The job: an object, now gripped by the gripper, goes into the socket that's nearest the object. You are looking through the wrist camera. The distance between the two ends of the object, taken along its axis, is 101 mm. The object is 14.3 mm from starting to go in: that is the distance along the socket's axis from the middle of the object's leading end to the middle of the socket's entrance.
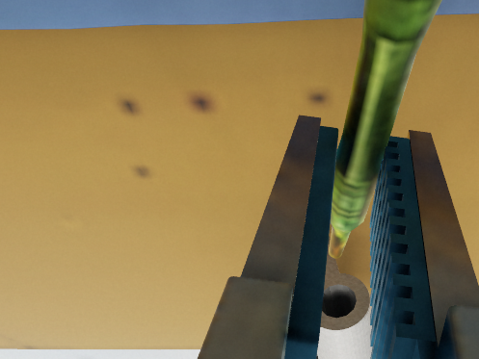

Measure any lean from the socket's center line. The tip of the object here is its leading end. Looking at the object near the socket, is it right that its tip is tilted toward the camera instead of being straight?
No
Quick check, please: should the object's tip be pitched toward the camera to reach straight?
Yes
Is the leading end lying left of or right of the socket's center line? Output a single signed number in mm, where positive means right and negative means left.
2
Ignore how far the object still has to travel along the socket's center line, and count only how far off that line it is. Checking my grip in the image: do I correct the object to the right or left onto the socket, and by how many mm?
Left, 2 mm
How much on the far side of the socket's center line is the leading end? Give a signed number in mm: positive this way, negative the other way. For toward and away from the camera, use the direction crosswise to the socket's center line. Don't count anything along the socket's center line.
4
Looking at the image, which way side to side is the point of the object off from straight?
Left
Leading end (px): [335, 251]
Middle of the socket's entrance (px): [337, 300]
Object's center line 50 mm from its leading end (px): [361, 151]
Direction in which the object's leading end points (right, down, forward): [-0.08, 0.45, 0.89]
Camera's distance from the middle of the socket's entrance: 16.3 cm
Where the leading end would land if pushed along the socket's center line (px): [341, 285]
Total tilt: 19°
